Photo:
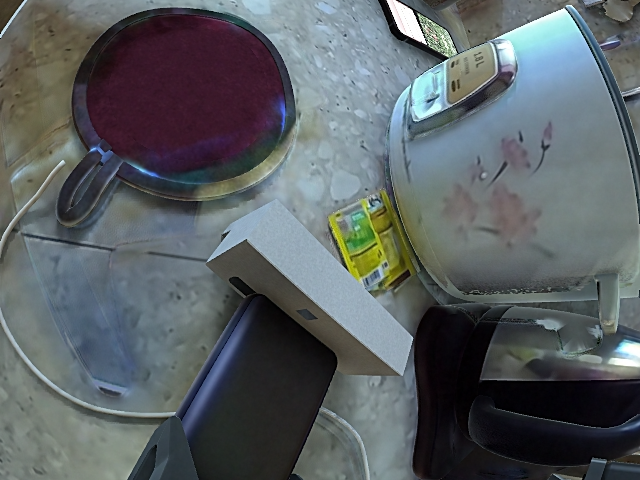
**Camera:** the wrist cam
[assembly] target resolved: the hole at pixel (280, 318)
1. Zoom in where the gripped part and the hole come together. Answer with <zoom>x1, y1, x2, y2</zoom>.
<zoom>140, 120, 480, 460</zoom>
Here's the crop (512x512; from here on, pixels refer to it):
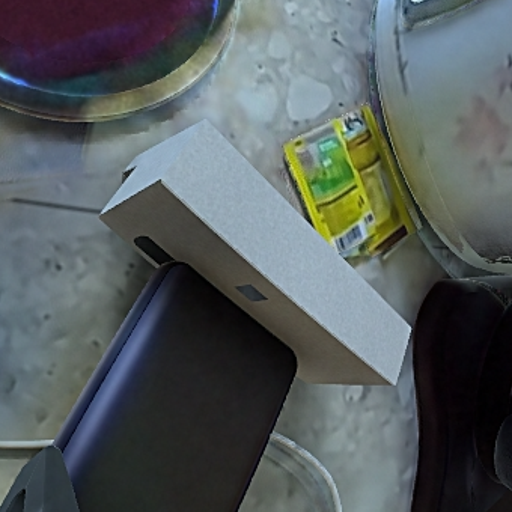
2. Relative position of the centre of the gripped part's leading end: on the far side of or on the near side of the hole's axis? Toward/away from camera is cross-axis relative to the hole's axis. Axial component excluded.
Near side
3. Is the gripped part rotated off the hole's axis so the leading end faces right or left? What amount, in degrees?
Left, 1°
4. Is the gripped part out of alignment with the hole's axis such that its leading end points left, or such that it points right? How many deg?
Left, 1°
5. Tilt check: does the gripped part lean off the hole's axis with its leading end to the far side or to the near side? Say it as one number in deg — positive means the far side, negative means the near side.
+1
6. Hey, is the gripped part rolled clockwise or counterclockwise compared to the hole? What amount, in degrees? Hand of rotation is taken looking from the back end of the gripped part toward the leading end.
Clockwise, 1°
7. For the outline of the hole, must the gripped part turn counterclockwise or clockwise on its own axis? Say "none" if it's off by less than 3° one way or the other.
none
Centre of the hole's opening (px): (211, 298)
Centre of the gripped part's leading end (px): (239, 309)
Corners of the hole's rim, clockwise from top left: (130, 240), (145, 234), (285, 348), (265, 349)
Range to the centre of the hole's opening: 16.4 cm
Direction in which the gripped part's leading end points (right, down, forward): [0.36, -0.69, 0.63]
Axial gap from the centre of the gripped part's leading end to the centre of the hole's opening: 0.1 mm
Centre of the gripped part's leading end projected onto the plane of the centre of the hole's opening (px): (239, 309)
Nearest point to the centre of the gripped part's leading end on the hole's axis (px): (210, 299)
